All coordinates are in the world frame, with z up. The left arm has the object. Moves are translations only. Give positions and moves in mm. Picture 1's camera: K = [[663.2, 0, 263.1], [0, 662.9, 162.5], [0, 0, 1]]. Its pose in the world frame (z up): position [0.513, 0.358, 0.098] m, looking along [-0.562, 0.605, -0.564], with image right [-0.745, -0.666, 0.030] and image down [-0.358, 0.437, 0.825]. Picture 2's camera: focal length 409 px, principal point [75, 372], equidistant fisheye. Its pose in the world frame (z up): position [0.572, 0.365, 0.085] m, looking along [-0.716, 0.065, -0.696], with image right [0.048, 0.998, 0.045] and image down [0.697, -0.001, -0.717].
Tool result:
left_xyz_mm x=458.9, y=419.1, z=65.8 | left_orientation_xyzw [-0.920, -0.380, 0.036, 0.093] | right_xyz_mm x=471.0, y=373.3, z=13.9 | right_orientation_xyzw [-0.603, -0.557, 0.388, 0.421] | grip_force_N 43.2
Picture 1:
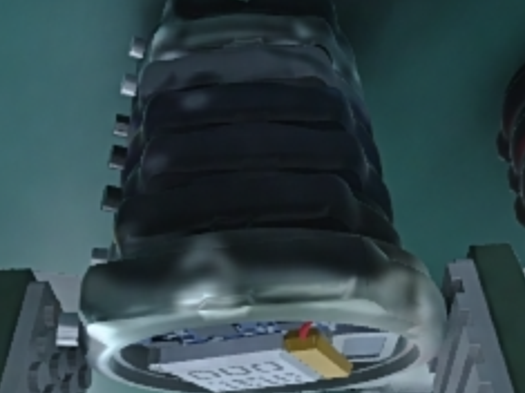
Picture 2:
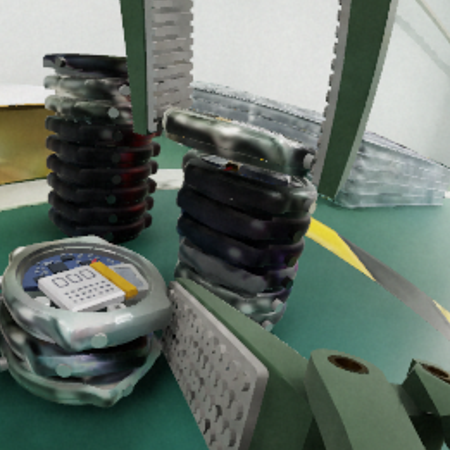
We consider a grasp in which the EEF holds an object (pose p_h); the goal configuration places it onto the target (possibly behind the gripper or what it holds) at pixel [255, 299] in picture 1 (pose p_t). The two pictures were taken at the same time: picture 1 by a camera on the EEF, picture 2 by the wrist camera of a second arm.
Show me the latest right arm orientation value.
[-0.603, -0.557, 0.388, 0.421]
